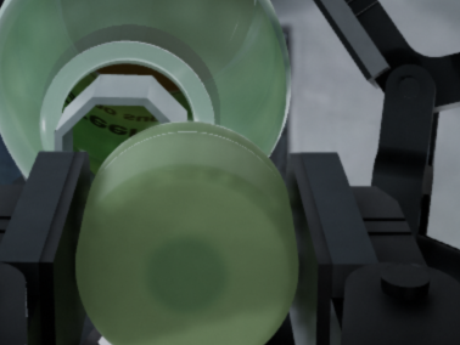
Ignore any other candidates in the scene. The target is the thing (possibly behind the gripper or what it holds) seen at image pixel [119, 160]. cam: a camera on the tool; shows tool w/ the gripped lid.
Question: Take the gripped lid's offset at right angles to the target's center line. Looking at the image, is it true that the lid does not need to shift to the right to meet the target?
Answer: Yes
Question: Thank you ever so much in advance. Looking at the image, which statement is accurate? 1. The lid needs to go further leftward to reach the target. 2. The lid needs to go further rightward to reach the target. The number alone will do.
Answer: 1
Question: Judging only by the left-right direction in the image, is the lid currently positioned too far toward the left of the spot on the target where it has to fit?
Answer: No
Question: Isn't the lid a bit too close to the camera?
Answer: Yes
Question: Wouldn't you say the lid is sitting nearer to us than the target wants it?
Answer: Yes
